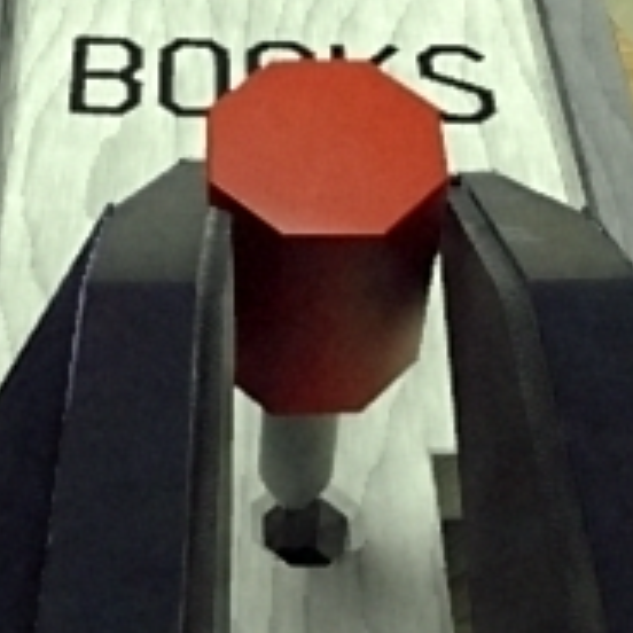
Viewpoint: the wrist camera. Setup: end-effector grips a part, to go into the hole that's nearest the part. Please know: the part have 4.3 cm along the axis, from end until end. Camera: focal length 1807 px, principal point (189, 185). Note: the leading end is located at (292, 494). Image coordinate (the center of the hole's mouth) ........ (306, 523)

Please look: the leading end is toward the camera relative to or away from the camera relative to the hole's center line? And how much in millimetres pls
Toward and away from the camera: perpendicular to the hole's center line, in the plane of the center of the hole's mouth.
0 mm
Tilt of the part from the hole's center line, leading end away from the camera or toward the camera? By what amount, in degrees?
Away, 8°
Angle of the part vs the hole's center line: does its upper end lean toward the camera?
Yes
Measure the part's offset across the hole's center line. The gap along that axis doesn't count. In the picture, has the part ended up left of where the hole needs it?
Yes
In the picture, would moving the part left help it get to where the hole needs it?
No
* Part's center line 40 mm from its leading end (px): (323, 172)
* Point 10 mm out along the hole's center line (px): (316, 443)
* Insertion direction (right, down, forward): [-0.03, 0.75, 0.66]
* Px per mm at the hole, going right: 12.2
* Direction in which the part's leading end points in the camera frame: [-0.01, 0.65, 0.76]
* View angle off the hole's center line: 38°
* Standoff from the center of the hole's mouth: 3 mm
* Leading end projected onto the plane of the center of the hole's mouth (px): (290, 518)
